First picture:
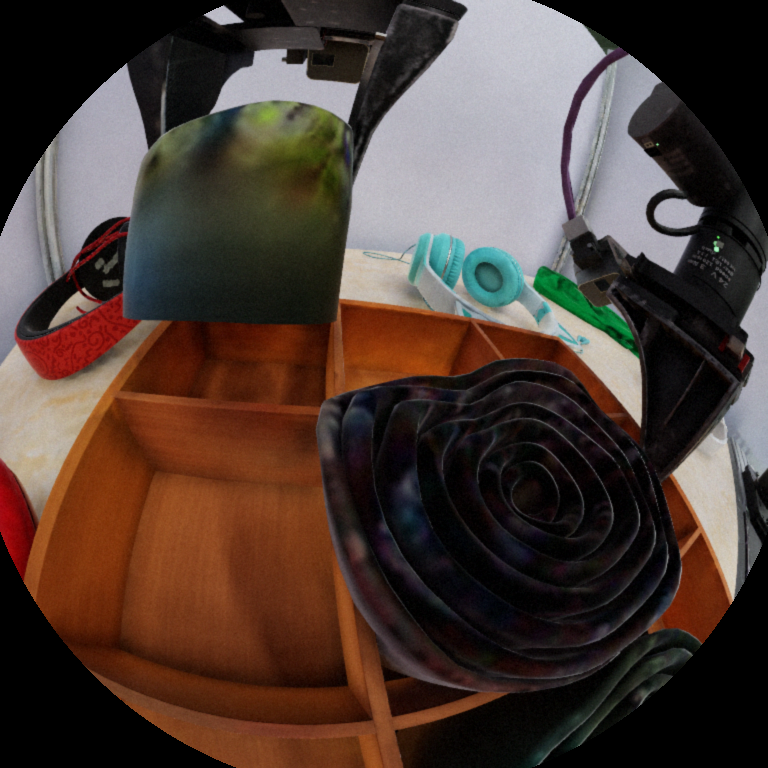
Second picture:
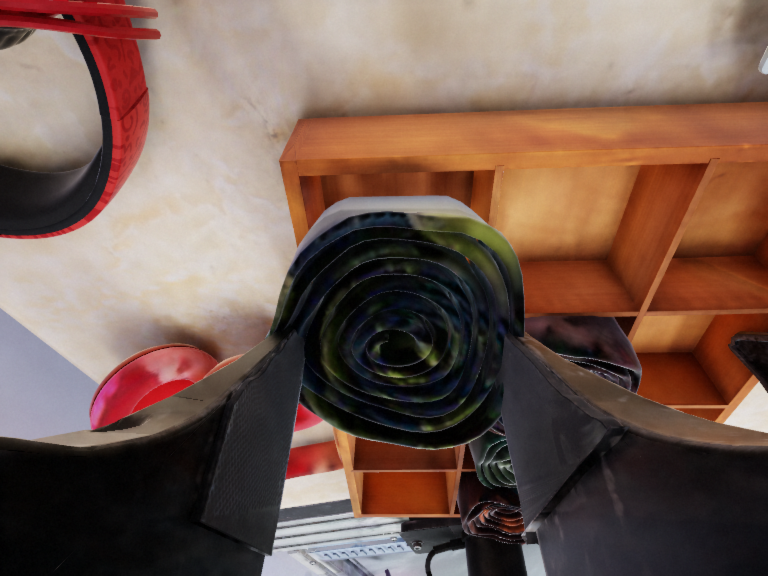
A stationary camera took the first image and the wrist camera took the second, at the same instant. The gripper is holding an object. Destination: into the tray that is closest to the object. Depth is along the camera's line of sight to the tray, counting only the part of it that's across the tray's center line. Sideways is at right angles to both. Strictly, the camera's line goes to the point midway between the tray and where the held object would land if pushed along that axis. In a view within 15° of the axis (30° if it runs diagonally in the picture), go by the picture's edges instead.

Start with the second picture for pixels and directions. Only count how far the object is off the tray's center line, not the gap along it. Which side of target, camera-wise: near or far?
Far.

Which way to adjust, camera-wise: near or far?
Near.

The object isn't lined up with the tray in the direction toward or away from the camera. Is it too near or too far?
Too far

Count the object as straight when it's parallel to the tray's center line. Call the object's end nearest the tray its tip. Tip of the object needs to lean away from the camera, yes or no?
No

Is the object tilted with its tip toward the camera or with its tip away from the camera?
It's tilted 20° with its tip away from the camera.
